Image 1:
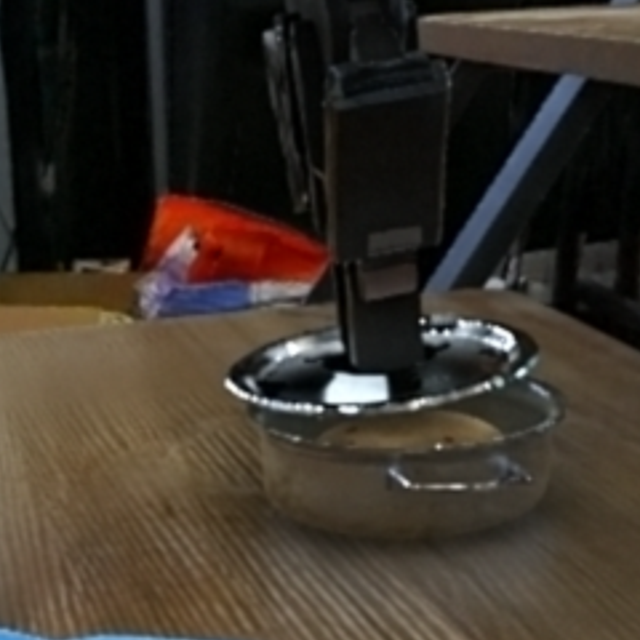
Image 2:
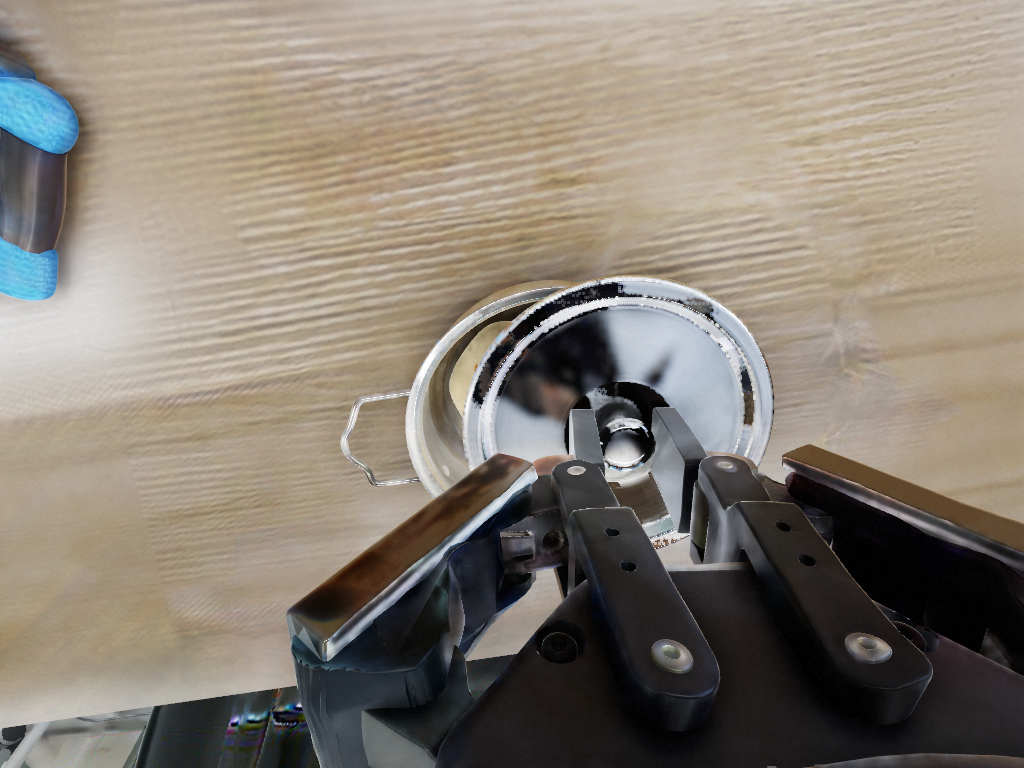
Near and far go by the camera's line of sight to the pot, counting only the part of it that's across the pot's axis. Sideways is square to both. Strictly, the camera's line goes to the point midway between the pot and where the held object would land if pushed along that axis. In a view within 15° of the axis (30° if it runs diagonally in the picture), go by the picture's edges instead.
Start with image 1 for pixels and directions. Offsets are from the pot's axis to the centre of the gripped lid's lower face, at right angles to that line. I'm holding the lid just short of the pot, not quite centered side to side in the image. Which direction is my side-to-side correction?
Rightward.
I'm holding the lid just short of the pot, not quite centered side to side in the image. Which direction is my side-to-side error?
Leftward.
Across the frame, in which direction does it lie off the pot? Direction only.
left
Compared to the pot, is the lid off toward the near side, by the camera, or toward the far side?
Toward the far side, 18 mm.
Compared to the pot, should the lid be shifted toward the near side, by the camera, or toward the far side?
Toward the near side, 18 mm.
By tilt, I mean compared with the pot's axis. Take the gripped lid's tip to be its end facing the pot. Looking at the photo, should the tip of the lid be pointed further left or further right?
It should be pointed further left.
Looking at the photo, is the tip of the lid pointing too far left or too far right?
It's pointing too far right.
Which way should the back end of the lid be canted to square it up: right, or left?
It should be canted right.
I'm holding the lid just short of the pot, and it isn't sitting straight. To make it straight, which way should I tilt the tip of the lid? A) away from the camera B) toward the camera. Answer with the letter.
B
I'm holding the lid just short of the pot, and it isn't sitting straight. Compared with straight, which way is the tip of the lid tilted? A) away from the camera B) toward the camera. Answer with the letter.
A
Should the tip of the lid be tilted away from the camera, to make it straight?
No
